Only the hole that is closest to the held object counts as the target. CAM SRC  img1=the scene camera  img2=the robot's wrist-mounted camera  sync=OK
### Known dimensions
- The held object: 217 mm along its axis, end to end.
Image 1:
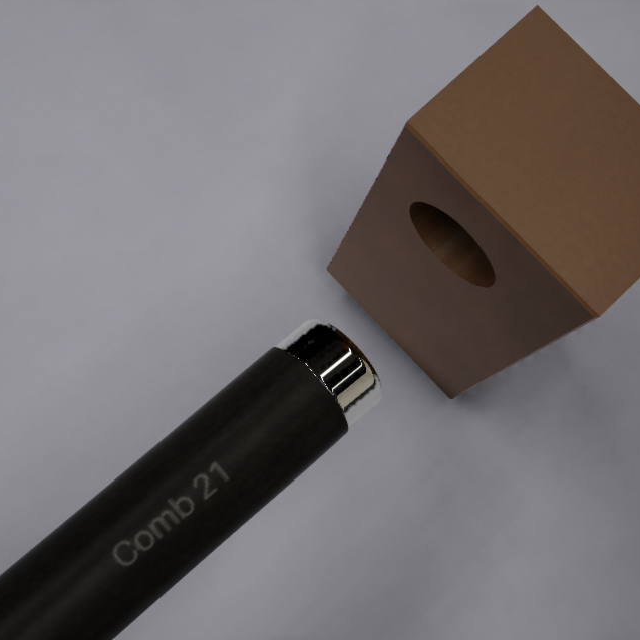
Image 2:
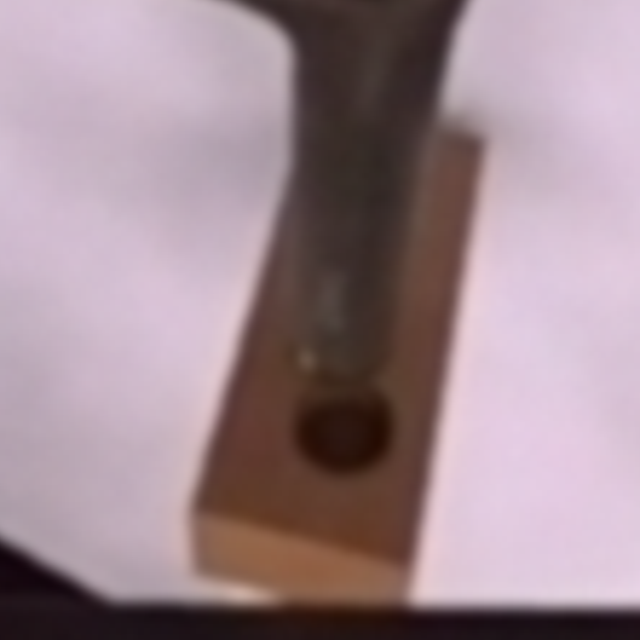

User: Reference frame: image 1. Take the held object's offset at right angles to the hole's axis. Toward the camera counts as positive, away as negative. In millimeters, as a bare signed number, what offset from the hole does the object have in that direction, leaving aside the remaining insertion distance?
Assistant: -2.6
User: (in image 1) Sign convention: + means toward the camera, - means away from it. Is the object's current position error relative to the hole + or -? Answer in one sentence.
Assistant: The error is -.
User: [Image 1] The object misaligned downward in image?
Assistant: Yes
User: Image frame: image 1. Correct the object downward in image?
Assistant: No
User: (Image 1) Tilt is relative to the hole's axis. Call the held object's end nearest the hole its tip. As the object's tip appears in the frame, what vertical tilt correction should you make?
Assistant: Tip tilted up
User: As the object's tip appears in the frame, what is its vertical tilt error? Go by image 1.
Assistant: Tip tilted down
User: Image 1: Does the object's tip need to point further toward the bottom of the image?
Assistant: No
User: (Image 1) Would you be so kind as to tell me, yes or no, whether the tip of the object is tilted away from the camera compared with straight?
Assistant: Yes
